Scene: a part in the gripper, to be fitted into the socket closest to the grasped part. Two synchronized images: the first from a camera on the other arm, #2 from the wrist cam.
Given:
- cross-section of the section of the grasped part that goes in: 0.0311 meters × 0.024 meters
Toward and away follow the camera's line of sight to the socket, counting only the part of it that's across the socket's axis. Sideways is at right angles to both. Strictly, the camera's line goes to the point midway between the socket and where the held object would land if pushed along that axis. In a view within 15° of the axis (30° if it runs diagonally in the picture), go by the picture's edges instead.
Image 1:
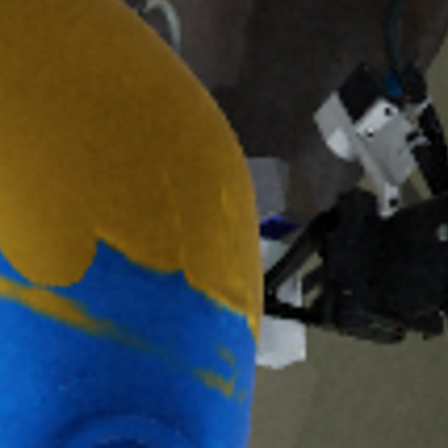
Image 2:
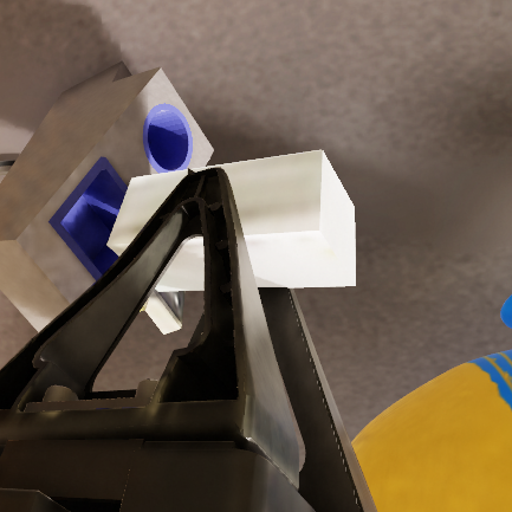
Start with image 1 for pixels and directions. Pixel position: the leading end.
(266, 250)

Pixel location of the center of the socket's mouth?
(268, 231)

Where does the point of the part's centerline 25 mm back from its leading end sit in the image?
(269, 290)

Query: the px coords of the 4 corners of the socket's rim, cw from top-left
(239, 235), (272, 218), (295, 227), (263, 243)

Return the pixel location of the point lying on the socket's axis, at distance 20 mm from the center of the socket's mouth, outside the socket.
(274, 262)

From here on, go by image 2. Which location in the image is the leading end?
(145, 232)

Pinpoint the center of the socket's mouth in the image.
(109, 227)

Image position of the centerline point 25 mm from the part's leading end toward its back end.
(210, 229)

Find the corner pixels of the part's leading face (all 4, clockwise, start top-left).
(132, 175), (177, 223), (158, 291), (106, 244)

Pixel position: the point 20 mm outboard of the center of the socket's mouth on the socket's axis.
(151, 223)

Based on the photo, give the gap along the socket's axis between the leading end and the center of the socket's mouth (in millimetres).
12.3

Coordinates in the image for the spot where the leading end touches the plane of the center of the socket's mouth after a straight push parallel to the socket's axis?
(120, 234)

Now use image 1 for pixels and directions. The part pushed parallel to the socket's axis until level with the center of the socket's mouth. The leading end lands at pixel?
(262, 230)

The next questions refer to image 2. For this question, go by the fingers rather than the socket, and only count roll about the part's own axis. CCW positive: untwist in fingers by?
-6°

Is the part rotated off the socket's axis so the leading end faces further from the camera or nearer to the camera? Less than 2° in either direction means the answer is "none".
Nearer

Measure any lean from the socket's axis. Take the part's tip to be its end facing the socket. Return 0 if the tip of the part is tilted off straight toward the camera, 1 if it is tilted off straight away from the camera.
0

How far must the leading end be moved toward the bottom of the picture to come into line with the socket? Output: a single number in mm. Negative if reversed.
-2.6

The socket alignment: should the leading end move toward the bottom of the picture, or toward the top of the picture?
Up

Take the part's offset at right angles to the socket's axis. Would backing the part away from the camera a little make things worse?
Yes

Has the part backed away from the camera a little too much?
Yes

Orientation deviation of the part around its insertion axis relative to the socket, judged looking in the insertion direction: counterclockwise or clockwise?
counterclockwise

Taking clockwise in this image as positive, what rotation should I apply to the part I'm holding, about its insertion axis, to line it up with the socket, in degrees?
+13°
